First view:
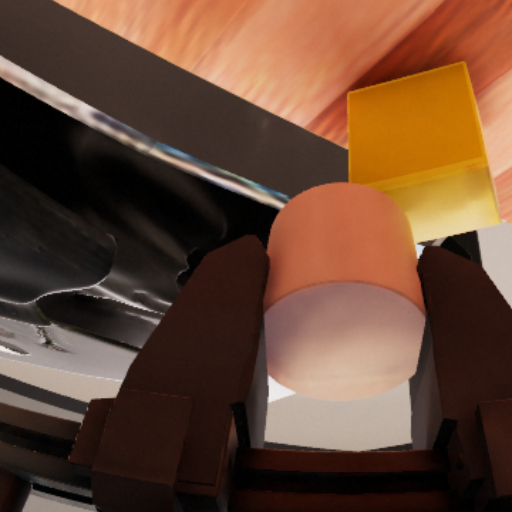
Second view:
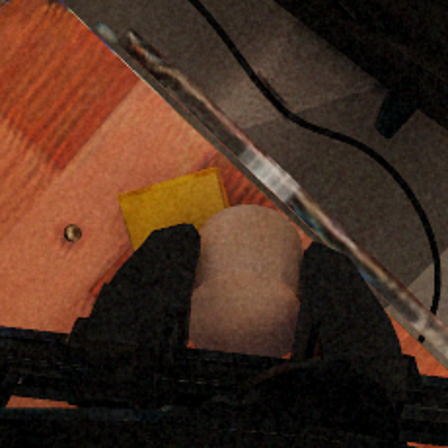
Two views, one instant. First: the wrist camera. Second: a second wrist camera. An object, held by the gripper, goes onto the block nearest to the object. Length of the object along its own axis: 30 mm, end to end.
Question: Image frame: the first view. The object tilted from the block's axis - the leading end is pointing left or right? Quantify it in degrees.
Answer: 3° left

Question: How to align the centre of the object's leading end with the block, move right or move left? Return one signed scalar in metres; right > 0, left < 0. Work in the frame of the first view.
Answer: 0.019

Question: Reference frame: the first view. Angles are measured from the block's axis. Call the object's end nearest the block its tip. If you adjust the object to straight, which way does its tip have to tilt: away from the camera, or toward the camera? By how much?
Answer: Toward the camera, 26 degrees

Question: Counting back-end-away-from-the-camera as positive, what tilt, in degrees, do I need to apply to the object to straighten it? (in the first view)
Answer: 26 degrees

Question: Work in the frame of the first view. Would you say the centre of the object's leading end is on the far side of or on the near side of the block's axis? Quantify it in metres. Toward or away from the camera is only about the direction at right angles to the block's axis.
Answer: 0.005 m to the near side

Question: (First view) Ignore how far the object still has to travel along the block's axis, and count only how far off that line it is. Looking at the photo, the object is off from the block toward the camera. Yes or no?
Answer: Yes

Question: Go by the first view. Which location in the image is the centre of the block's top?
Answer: (431, 212)

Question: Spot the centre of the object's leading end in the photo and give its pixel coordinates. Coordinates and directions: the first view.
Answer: (341, 242)

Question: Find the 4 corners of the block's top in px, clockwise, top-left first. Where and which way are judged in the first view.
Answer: (347, 194), (488, 161), (503, 225), (384, 251)

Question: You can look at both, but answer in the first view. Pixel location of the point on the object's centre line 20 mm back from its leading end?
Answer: (341, 307)

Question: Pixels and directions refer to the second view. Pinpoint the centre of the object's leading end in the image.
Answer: (248, 250)

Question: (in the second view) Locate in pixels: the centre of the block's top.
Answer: (179, 229)

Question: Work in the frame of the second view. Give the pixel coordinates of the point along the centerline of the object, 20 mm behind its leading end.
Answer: (245, 296)

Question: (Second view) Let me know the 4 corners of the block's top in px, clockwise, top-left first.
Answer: (115, 194), (216, 166), (242, 262), (143, 289)

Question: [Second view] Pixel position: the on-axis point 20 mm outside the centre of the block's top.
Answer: (171, 236)

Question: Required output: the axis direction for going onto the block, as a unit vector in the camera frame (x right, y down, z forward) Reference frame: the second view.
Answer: [0.04, -0.19, 0.98]

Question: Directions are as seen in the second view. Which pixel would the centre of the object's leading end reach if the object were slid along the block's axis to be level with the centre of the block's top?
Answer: (248, 247)

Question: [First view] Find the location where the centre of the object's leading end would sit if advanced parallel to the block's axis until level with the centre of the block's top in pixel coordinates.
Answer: (340, 206)
